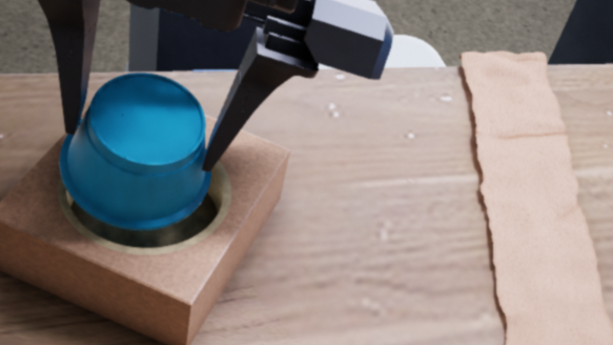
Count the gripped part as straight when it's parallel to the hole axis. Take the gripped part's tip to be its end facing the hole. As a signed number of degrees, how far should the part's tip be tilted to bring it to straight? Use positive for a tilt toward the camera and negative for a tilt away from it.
+9°

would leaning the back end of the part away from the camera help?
yes

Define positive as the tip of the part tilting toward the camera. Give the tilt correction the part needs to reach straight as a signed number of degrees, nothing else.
9

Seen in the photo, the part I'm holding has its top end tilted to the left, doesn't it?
No

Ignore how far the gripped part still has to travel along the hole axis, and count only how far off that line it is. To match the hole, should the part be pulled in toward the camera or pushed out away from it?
Pulled in

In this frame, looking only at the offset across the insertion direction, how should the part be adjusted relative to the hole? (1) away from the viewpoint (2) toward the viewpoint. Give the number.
2

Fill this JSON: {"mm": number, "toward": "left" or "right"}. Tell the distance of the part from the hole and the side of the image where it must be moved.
{"mm": 5.3, "toward": "right"}

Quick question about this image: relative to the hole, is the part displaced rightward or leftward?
It's displaced leftward.
